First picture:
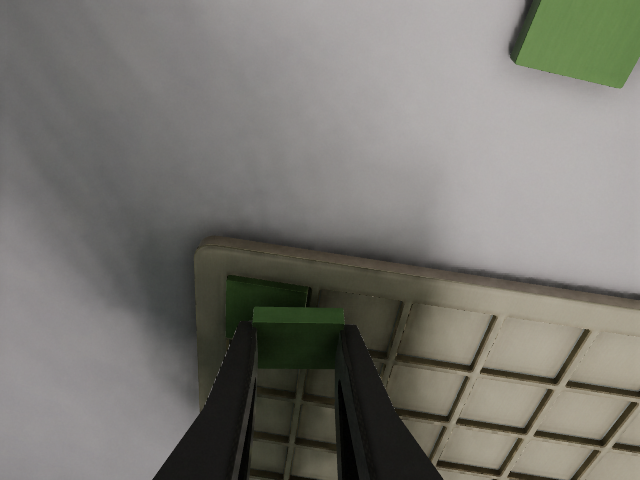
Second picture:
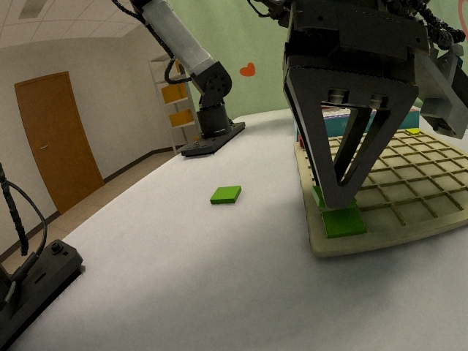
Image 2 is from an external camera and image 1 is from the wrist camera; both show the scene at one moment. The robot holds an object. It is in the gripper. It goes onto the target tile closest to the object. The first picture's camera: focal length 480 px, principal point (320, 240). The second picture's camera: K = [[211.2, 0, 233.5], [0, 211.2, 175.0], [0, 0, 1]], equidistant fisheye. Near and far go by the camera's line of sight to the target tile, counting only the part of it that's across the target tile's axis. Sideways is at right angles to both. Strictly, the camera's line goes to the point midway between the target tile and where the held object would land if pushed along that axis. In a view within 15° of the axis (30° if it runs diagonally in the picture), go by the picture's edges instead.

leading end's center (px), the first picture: (297, 331)
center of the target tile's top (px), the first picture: (264, 316)
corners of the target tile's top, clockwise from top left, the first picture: (225, 279), (307, 292), (299, 350), (224, 338)
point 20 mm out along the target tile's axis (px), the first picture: (250, 364)
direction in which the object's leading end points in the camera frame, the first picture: [-0.02, -0.72, 0.69]
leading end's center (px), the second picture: (332, 199)
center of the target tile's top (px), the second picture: (342, 220)
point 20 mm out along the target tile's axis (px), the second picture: (343, 193)
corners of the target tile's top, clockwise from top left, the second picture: (321, 211), (355, 206), (366, 229), (327, 235)
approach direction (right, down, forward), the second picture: [0.23, 0.90, 0.38]
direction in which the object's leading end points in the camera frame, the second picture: [0.01, 0.96, 0.30]
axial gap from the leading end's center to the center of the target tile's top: 9 mm
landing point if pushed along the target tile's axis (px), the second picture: (332, 211)
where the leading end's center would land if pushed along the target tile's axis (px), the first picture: (301, 311)
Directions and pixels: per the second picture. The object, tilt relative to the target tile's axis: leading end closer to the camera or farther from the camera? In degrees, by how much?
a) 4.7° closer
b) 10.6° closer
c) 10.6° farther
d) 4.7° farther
b
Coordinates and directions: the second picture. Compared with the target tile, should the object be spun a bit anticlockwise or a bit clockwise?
clockwise
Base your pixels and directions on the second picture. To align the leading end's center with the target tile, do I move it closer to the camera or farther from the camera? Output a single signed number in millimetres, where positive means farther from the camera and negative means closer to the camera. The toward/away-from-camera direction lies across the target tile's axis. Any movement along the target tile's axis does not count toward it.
-10
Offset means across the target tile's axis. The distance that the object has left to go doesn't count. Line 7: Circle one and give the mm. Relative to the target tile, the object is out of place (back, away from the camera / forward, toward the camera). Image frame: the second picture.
Back, away from the camera, 10 mm
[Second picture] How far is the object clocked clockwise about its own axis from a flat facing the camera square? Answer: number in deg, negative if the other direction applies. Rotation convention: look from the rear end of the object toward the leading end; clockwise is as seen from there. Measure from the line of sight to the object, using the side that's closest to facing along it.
-18.9
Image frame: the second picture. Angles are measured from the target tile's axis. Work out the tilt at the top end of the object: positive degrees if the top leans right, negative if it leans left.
+8.9°
